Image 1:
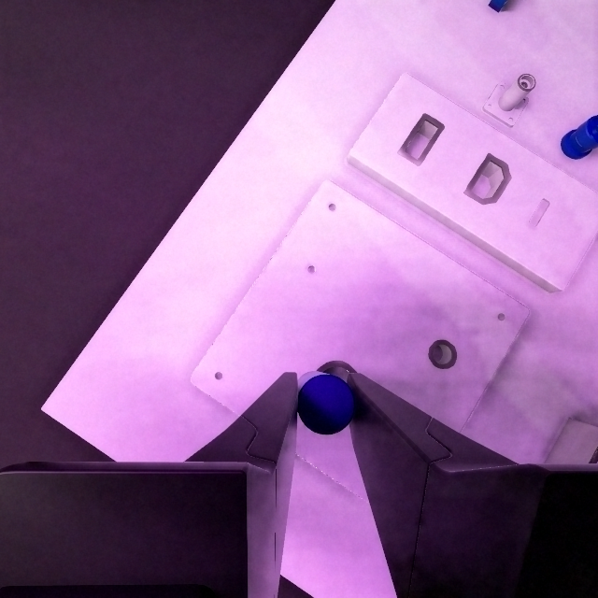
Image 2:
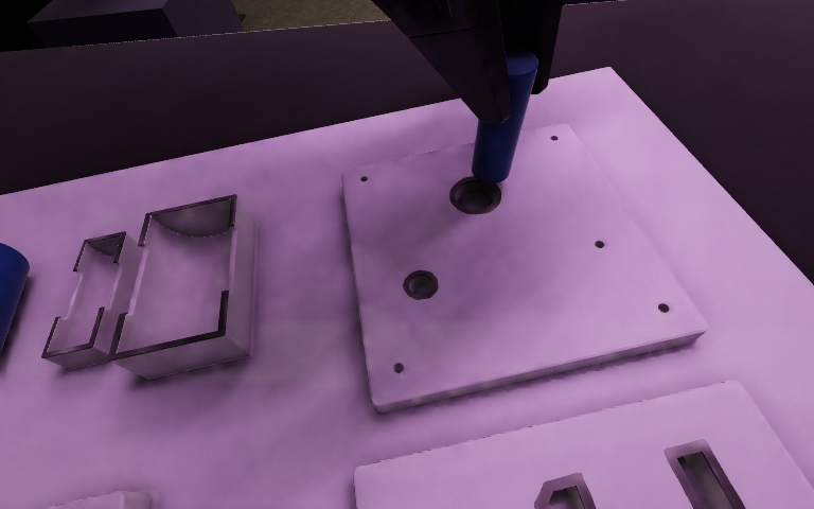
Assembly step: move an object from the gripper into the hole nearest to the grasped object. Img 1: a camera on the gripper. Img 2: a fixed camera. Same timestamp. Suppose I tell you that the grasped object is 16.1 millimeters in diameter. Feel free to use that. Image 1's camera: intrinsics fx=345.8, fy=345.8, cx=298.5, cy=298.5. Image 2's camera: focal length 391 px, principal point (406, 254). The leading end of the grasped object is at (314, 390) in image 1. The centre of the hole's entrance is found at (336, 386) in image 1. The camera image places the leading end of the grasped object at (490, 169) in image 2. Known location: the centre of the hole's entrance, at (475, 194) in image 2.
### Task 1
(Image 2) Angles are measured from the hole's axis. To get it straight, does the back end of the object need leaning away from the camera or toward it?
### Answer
Away from the camera
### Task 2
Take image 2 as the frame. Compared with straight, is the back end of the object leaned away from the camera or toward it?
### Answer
Toward the camera
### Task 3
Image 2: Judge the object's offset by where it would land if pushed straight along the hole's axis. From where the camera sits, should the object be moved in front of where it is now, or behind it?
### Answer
in front
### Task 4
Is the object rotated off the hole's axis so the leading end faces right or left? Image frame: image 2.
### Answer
left
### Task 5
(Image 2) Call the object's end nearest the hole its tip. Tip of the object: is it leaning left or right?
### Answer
Left.
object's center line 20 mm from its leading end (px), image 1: (318, 394)
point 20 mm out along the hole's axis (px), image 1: (343, 395)
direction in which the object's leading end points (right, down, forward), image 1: [-0.03, 0.19, 0.98]
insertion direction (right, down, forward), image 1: [-0.03, 0.09, 1.00]
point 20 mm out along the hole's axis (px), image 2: (477, 158)
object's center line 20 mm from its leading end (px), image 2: (497, 133)
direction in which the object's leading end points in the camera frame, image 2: [0.04, 0.51, 0.86]
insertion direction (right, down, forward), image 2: [0.11, 0.56, 0.82]
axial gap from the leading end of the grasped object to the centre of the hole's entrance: 6.6 mm
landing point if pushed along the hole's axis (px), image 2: (489, 181)
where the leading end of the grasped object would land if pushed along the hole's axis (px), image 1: (313, 388)
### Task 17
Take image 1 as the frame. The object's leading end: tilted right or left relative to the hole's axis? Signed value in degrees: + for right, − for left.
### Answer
0
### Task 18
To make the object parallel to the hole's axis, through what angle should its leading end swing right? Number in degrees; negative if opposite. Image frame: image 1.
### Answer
0
